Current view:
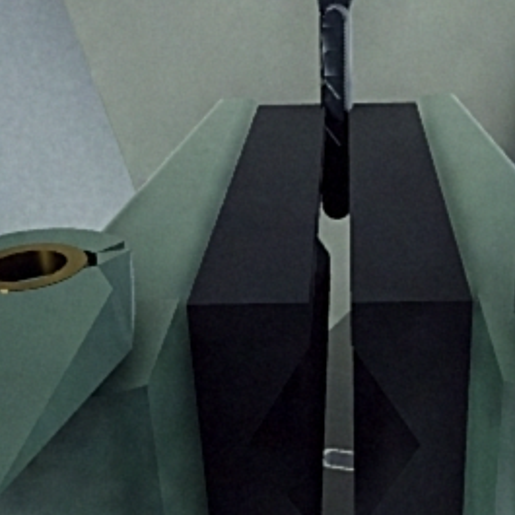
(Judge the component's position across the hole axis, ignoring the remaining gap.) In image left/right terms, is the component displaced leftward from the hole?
Yes

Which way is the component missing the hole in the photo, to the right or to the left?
It's missing it to the left.

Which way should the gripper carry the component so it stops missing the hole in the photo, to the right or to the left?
It should carry it to the right.

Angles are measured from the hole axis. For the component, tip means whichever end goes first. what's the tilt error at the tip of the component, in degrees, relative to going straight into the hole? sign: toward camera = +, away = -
+15°

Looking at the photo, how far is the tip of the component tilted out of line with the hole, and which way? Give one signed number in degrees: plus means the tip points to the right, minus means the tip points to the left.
7°

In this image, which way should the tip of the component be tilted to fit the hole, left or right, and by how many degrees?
Left, 7 degrees

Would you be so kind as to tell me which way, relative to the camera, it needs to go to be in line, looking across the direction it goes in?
Away from the camera

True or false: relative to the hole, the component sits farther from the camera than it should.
False
